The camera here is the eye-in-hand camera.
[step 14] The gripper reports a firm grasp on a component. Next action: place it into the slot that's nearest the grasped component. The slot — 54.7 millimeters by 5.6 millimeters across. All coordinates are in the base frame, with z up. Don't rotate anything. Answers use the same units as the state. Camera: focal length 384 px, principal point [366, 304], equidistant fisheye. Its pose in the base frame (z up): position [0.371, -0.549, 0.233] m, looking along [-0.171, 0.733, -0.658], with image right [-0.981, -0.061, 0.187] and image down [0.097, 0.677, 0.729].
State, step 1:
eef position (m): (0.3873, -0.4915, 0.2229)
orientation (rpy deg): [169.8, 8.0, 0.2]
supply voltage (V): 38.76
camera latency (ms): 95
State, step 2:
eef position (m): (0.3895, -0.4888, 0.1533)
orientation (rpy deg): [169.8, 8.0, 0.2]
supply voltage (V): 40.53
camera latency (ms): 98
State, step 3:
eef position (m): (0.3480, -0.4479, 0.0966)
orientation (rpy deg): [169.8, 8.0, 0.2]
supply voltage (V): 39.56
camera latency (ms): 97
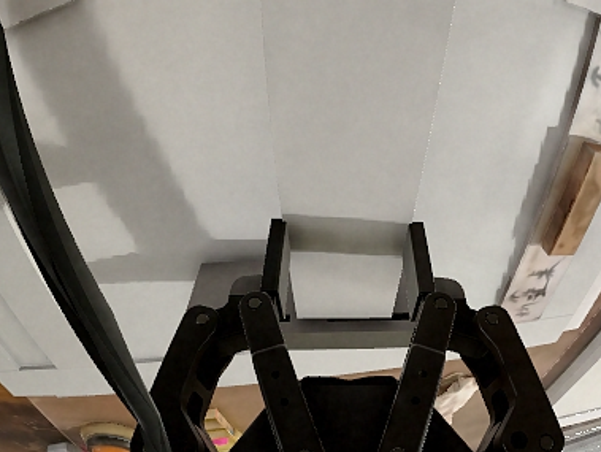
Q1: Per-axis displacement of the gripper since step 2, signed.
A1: (-0.0415, 0.0409, -0.0567)
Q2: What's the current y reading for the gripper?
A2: -0.4479 m
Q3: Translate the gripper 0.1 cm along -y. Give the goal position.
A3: (0.3480, -0.4489, 0.0966)
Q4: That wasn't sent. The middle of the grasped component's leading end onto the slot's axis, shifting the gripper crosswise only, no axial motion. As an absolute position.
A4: (0.3305, -0.4479, 0.0976)
